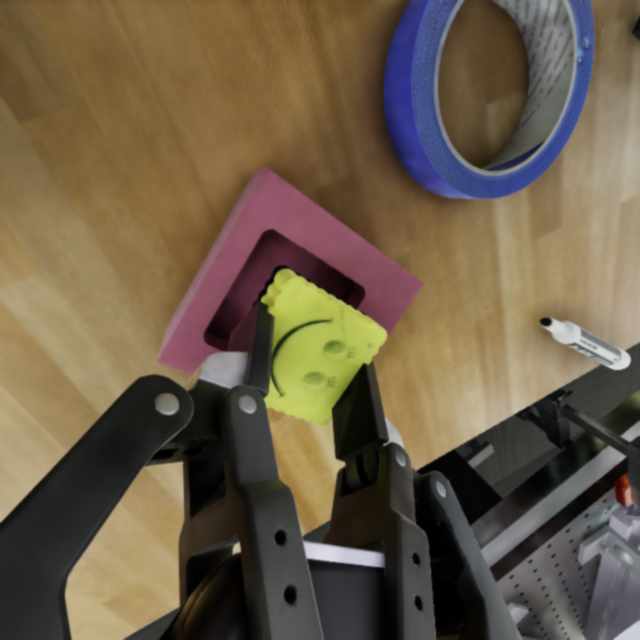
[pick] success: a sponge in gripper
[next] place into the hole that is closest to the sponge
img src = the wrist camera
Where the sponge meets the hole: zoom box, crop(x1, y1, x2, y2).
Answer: crop(130, 130, 500, 500)
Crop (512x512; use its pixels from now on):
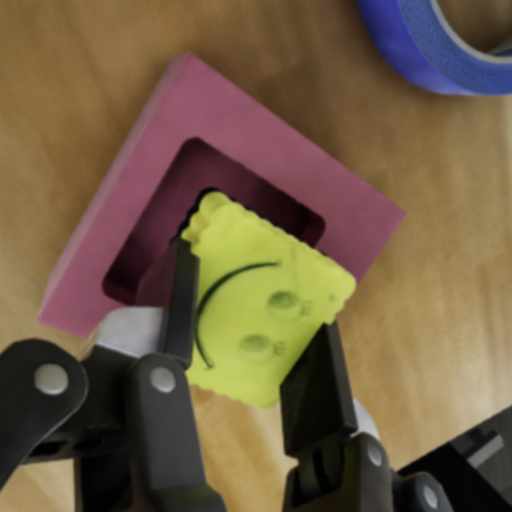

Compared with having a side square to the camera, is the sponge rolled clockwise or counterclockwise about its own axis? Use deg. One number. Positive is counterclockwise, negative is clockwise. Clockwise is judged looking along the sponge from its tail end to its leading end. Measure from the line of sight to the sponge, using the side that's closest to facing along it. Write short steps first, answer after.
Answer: Across its leading end, its midline runs from (190, 351) to (272, 221)
Square to the camera, that would run from (162, 330) to (296, 247)
So it's rolled about 29° counterclockwise
So: 29

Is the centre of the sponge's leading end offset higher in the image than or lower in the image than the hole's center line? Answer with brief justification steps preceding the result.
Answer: Leading end at (230, 287), hole at (220, 255)
Gap along the axis ≈ 4.5 mm
Pushed straight in, it lands at (227, 282)
Its miss has a component of 28.0 px toward the bottom of the picture
Scale that way ≈ 2.83 px/mm
Offset = 28.0 / 2.83 = 9.9 mm
So: Lower
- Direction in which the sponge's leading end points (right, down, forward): [-0.32, -0.36, 0.88]
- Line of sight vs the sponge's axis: 29°
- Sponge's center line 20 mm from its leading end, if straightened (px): (247, 316)
